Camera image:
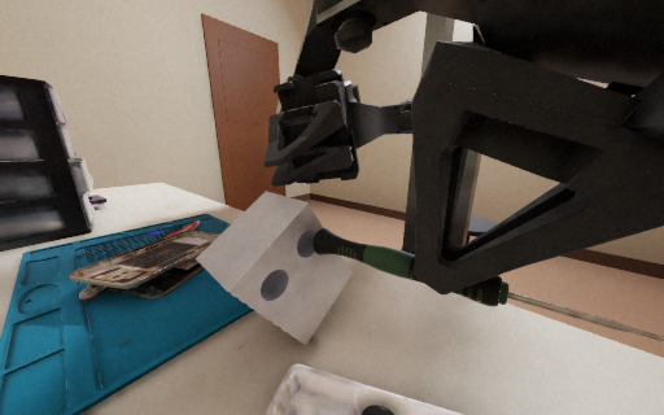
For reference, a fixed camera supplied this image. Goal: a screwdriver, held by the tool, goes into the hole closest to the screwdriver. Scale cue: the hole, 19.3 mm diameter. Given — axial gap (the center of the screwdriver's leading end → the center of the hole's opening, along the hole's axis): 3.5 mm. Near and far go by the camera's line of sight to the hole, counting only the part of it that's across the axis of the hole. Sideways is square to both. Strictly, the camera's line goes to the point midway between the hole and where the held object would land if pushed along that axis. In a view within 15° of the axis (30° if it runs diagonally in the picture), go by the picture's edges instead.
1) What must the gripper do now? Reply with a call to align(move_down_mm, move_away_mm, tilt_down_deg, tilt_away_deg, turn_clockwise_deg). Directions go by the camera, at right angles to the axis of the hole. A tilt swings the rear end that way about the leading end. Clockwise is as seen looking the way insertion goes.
align(4.8, -5.3, 5, -2, 0)
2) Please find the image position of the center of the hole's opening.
(308, 243)
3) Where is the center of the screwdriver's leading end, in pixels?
(320, 240)
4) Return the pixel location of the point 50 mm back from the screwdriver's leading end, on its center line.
(389, 260)
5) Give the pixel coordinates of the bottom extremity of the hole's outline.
(302, 257)
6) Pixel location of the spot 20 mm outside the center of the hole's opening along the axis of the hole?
(330, 253)
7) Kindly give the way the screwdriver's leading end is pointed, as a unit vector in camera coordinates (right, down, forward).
[-0.77, -0.12, 0.62]
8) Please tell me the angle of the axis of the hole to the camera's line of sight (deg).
46 degrees
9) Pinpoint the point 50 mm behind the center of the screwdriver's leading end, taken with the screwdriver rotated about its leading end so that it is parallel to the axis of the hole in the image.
(385, 267)
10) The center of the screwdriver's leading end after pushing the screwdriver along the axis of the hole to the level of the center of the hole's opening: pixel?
(316, 239)
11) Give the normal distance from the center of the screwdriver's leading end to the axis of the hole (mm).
7 mm
